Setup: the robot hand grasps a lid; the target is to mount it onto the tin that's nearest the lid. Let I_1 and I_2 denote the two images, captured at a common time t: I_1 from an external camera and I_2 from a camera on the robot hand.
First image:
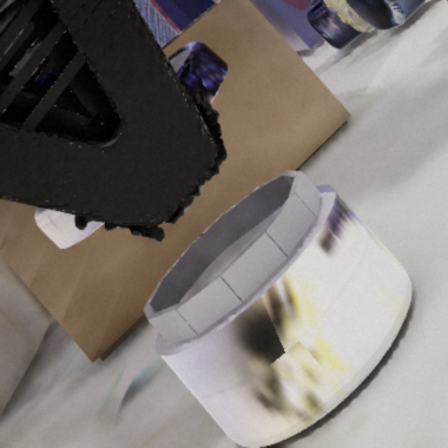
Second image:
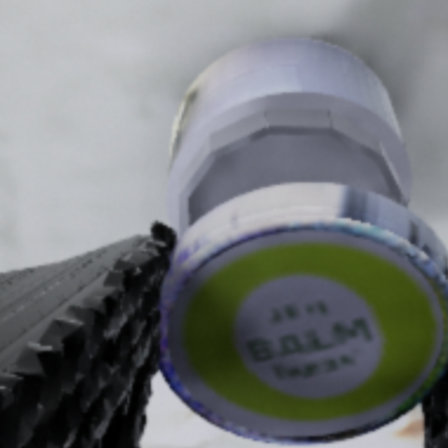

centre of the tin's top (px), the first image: [221, 240]
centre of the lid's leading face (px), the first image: [144, 153]
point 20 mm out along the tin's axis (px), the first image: [143, 150]
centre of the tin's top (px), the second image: [291, 221]
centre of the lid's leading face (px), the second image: [305, 313]
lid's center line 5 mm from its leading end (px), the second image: [305, 337]
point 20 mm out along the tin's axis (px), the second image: [301, 316]
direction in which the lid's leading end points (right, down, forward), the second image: [0.05, -0.56, 0.83]
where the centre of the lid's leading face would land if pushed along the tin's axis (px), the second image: [295, 220]
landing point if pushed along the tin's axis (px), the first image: [220, 240]
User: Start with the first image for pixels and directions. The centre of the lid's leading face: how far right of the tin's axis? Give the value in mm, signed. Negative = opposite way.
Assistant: -0.2
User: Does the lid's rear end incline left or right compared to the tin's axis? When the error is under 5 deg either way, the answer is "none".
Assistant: left
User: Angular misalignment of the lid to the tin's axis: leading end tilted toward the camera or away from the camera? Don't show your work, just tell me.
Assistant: away
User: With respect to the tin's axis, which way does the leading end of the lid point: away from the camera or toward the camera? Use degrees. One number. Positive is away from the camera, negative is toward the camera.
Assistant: +6
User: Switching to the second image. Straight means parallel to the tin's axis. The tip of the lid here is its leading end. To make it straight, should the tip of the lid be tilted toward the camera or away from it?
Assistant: The tip should be tilted 7° toward the camera.
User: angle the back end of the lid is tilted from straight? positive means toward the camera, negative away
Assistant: +7°
